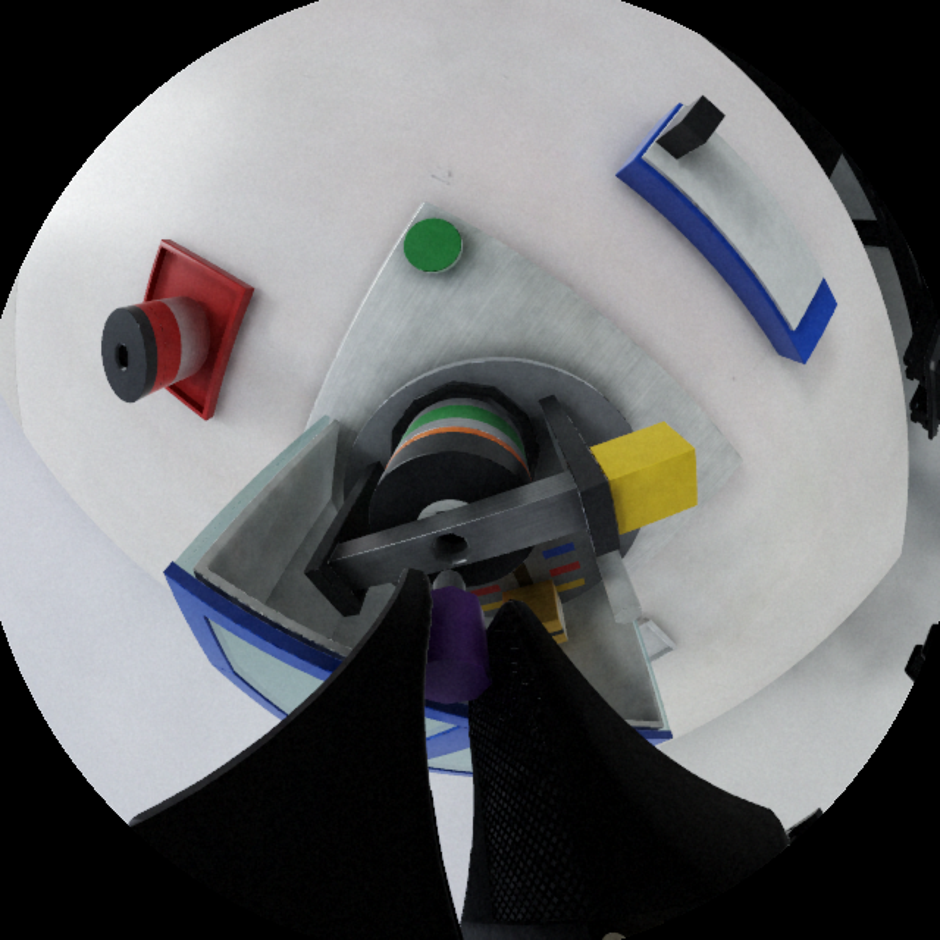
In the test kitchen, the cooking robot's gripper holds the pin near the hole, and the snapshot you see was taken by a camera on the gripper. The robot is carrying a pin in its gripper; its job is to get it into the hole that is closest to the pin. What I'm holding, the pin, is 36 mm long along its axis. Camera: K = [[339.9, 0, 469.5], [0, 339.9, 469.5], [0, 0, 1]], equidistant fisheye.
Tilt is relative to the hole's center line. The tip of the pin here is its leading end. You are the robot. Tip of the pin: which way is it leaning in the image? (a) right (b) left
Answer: b
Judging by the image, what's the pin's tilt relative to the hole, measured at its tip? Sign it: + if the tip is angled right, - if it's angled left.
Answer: -4°
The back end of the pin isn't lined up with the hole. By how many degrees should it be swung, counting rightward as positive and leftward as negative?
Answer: -4°
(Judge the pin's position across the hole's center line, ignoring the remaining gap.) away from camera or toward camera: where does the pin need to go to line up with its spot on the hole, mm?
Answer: toward camera, 7.2 mm
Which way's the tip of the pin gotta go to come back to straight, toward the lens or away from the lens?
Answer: Toward
